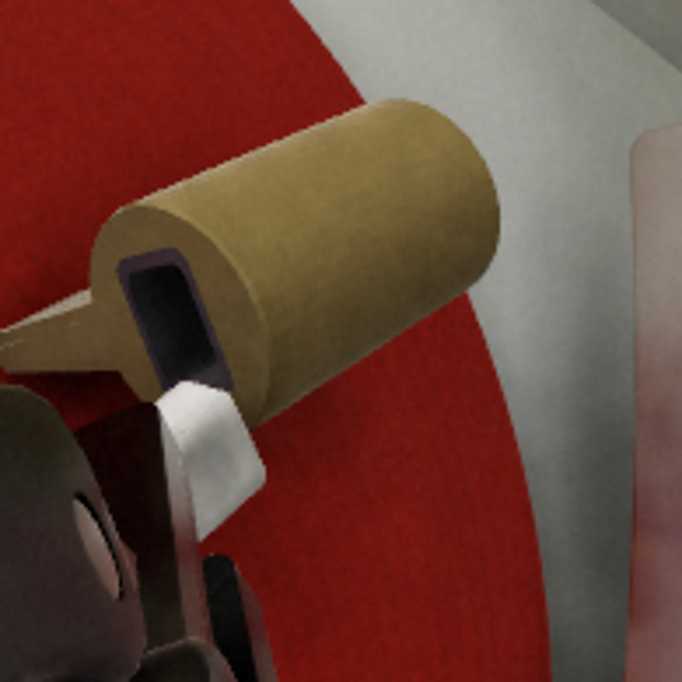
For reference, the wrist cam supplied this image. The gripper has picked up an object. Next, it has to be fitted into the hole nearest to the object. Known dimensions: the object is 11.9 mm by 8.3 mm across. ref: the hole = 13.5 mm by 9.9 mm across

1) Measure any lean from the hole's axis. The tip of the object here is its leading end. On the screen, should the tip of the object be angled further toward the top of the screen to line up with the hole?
No
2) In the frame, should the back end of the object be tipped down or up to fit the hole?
up
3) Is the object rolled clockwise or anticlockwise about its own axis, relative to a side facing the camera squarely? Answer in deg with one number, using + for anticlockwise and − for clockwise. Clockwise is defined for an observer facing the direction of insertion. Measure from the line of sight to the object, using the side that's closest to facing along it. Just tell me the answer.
-34
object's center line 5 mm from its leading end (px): (195,456)
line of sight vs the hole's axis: 54°
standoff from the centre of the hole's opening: 3.3 mm
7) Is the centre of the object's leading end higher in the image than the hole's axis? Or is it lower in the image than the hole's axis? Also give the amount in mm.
lower, 11.9 mm
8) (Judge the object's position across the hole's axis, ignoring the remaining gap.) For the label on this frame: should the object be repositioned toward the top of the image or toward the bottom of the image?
Top
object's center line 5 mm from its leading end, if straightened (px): (195,448)
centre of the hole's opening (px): (173,326)
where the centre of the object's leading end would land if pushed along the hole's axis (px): (251,413)
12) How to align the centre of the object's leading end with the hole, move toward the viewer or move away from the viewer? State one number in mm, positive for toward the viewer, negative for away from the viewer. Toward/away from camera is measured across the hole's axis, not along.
-4.1
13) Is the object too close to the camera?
Yes.
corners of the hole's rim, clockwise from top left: (123,274), (179,261), (225,381), (168,387)
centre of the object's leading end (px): (229,427)
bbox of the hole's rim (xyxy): [123, 261, 225, 387]
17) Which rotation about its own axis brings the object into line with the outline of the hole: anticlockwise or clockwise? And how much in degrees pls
anticlockwise, 11°
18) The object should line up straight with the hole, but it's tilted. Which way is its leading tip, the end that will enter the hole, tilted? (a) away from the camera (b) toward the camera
b
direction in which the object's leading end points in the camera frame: [0.72, -0.60, 0.36]
